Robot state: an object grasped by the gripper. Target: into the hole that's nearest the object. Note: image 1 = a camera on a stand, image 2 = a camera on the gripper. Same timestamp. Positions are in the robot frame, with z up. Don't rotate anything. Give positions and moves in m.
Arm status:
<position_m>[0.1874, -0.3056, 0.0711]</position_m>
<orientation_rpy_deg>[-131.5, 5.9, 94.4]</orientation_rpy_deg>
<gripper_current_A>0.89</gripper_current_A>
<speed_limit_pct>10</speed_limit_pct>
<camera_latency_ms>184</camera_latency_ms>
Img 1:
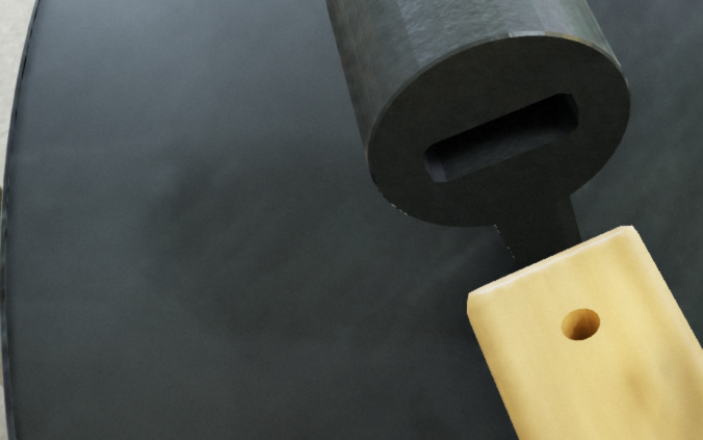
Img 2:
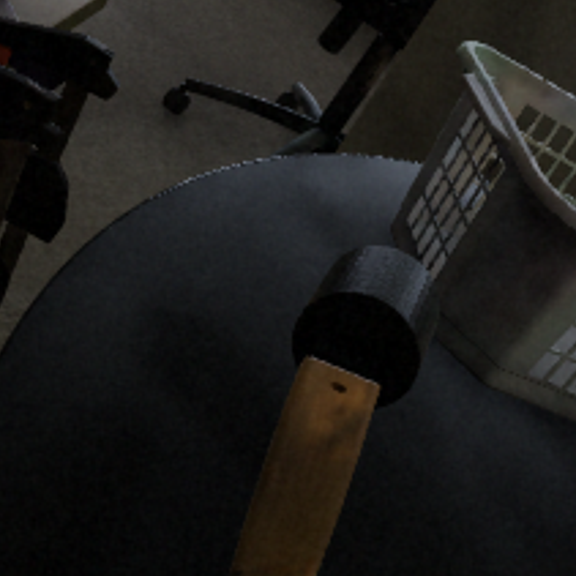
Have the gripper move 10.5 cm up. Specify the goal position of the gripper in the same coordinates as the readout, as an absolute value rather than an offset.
[0.1874, -0.3056, 0.1761]
